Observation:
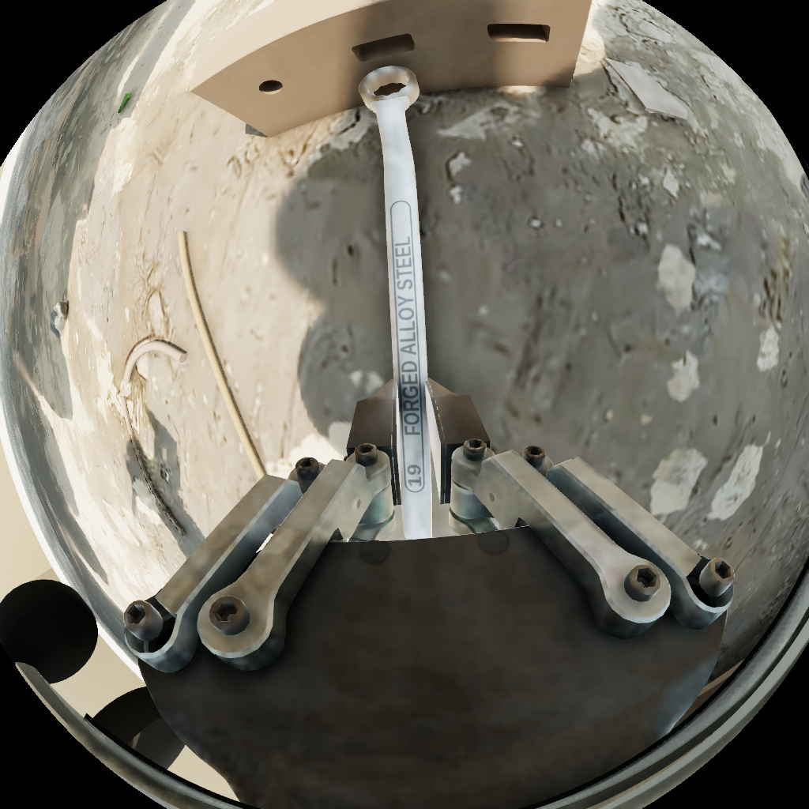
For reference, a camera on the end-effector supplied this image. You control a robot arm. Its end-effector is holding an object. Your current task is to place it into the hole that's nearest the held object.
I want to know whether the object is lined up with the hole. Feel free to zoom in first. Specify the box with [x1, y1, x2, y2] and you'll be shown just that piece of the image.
[260, 0, 500, 240]
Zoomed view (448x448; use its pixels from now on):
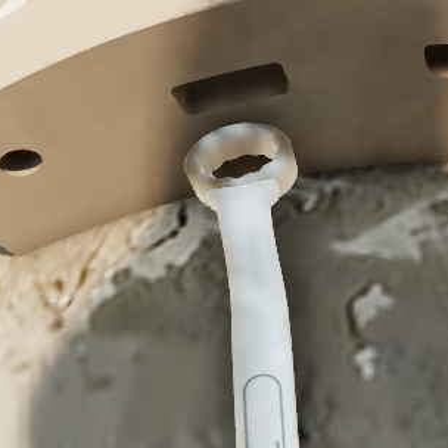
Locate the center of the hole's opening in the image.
x=231, y=88
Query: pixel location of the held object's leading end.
x=239, y=135
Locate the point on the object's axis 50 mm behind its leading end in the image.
x=247, y=274
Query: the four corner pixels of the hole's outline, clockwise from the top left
x=168, y=88, x=280, y=61, x=292, y=92, x=187, y=116
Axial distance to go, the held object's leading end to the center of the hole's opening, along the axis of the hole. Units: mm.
5 mm
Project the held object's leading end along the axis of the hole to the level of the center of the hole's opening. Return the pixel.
x=238, y=123
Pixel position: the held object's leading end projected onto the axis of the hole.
x=231, y=100
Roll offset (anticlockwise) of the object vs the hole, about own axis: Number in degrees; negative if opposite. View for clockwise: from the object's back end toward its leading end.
-5
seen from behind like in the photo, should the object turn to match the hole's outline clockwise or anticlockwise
anticlockwise
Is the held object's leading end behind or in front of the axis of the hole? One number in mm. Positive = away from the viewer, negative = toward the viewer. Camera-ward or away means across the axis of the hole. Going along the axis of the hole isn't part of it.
14
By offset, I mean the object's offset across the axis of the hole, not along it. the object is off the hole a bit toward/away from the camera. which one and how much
away, 14 mm
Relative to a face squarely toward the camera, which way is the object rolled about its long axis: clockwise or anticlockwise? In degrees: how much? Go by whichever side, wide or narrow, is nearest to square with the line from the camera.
Anticlockwise, 11 deg
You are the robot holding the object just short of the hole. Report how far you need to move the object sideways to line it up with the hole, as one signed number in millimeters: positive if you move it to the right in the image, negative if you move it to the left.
-1 mm
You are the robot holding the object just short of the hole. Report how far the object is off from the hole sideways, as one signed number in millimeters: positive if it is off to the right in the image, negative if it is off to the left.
+1 mm
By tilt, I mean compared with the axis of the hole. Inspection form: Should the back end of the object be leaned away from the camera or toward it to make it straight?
The back end should be leaned 4° away from the camera.
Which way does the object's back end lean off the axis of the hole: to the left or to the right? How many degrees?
Left, 1 deg
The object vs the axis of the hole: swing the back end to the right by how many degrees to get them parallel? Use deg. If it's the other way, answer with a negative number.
1
